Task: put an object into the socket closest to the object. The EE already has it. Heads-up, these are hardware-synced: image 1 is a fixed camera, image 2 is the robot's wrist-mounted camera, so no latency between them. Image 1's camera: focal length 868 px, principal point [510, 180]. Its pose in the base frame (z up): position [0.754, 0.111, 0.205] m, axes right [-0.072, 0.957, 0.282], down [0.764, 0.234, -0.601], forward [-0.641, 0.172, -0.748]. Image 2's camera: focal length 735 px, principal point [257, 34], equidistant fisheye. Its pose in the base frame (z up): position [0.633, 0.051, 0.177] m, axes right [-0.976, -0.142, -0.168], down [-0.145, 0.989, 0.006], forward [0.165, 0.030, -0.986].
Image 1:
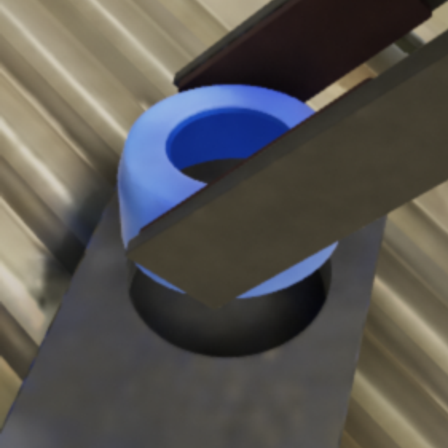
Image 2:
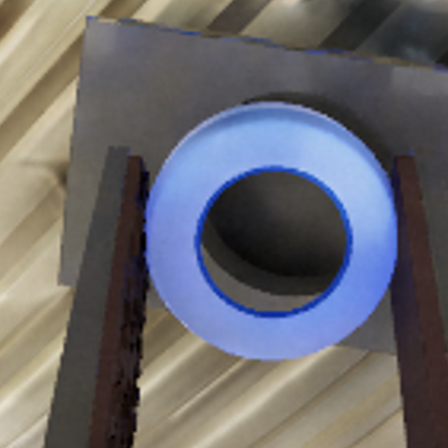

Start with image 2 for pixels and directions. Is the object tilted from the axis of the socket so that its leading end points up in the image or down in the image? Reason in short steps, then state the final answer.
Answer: Leading end at [269, 221]
20 mm back along its center line: [273, 242]
If it were straight, that would be at [250, 253]
The difference has a component of 11.1 px up in the image
At about 6.0 px/mm, that's 11.1 / 6.0 = 1.8 mm
Its rear end leans asin(1.8 / 20) = 5° that way, so its leading end points down in the image
Answer: Down
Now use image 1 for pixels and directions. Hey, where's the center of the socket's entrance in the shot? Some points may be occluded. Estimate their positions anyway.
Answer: [232, 267]
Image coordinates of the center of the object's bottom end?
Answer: [235, 220]
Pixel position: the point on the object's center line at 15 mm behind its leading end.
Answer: [233, 167]
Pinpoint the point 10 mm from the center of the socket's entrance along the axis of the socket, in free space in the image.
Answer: [234, 243]
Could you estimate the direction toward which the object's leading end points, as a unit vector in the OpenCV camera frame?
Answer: [-0.18, 0.74, 0.65]
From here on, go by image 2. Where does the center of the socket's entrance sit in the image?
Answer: [290, 197]
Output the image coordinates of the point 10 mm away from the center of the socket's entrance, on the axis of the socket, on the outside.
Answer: [283, 208]
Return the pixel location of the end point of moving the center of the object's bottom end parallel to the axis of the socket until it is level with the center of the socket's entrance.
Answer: [284, 196]
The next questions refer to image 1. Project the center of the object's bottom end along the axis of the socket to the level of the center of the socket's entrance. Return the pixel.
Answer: [231, 272]
